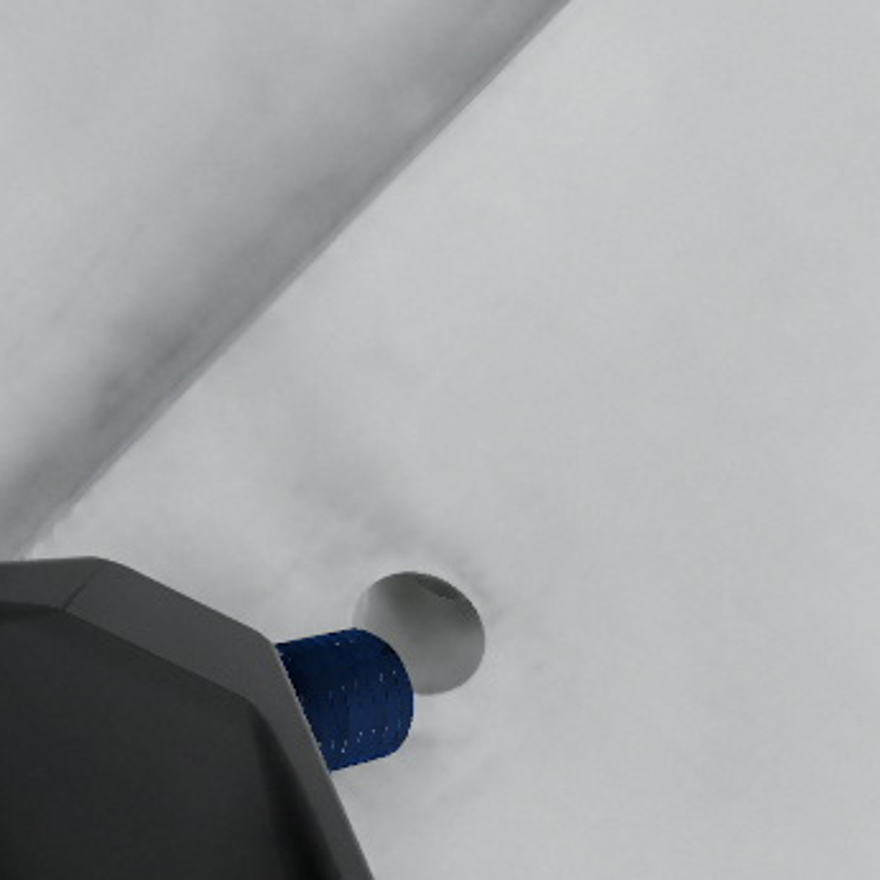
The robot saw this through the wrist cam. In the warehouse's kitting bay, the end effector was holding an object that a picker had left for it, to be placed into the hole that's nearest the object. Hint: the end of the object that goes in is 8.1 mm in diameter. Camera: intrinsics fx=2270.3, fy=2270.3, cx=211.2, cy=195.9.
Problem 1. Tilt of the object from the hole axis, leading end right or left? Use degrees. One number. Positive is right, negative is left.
29

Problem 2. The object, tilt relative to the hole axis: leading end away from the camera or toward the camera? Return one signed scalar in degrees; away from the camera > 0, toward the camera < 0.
7

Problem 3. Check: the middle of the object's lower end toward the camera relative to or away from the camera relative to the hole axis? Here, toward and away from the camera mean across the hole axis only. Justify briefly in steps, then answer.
Leading end at (361,693), hole at (417,635)
Gap along the axis ≈ 11.1 mm
Pushed straight in, it lands at (400,610)
Its miss has a component of 14.8 px toward the camera
Scale that way ≈ 13.04 px/mm
Offset = 14.8 / 13.04 = 1.1 mm
=> Toward

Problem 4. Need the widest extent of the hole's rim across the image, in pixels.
136 px

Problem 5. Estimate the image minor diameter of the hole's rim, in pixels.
116 px

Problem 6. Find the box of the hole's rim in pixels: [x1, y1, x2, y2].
[352, 574, 482, 694]

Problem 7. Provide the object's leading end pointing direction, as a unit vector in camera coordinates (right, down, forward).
[0.66, 0.02, 0.75]

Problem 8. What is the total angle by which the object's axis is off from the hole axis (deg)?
30°
